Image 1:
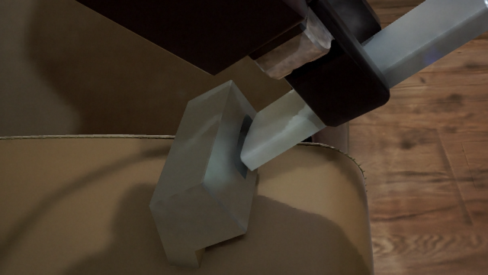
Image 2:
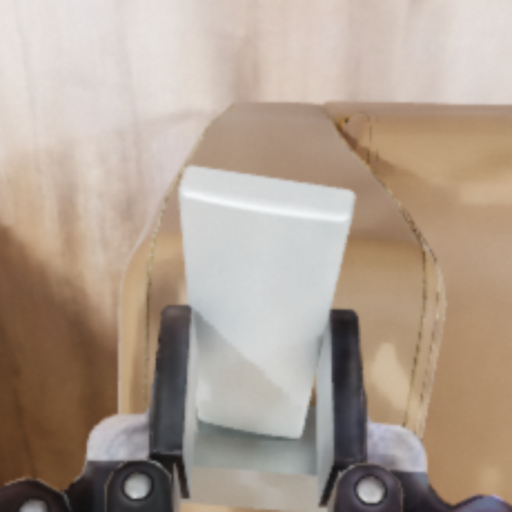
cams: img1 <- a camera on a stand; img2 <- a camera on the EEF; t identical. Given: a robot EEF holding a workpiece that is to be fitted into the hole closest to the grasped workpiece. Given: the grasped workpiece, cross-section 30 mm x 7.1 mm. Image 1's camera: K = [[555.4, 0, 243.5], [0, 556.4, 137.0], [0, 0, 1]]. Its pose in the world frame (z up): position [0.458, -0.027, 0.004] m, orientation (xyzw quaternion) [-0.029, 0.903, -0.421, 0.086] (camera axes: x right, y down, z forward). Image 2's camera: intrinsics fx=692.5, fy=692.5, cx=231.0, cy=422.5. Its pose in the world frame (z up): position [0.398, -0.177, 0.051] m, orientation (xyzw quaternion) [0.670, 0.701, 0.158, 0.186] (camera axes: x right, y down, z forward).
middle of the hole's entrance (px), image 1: (245, 143)
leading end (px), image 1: (252, 139)
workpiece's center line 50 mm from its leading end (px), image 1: (368, 65)
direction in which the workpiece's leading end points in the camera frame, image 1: [-0.72, 0.46, 0.52]
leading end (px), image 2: (250, 421)
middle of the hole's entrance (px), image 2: (247, 427)
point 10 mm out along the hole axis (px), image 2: (248, 406)
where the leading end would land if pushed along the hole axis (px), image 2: (249, 429)
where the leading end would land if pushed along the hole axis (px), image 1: (244, 143)
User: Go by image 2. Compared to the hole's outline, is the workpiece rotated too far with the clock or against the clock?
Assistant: with
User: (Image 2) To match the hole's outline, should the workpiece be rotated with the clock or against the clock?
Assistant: against
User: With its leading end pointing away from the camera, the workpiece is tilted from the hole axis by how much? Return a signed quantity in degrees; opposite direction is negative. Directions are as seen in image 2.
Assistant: 9
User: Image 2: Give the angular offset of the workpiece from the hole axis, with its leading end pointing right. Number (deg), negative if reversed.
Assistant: 0
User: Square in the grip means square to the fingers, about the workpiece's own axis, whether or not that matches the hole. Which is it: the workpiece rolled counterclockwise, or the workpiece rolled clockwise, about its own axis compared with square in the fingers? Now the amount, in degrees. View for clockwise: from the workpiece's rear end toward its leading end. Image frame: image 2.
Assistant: clockwise, 9 degrees
